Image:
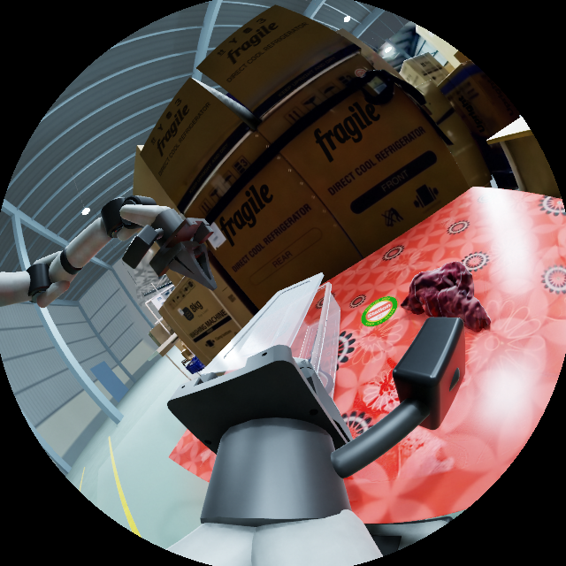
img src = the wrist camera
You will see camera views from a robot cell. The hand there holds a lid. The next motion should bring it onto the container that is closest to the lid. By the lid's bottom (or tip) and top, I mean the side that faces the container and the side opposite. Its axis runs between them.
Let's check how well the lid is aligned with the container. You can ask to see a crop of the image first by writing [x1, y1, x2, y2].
[130, 210, 390, 470]
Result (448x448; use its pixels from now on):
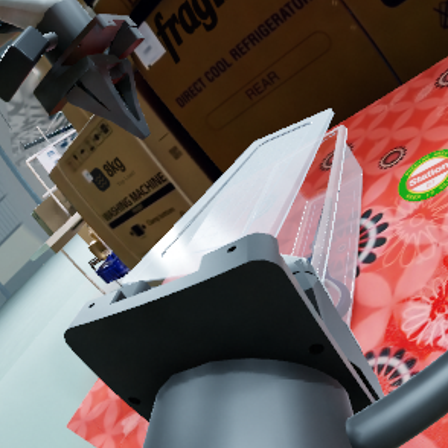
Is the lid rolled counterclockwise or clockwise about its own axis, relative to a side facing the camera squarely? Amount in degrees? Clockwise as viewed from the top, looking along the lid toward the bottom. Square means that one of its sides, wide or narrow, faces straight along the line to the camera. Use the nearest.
Clockwise, 31°
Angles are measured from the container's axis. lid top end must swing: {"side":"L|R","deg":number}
{"side":"L","deg":11}
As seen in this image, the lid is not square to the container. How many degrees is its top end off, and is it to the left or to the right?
11 degrees, to the right
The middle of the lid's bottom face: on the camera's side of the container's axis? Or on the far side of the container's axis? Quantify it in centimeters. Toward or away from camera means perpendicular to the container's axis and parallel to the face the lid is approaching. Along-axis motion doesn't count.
Unclear from this view: probably between 0.40 cm to the camera's side and 1.20 cm to the far side. I'd look again from closer, or from another side.
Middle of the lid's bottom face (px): (256, 180)
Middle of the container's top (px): (284, 211)
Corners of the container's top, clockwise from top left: (274, 165), (344, 122), (307, 319), (185, 342)
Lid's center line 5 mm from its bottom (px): (254, 175)
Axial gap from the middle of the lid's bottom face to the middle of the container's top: 4.08 cm
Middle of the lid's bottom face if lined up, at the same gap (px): (257, 180)
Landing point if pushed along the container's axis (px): (283, 211)
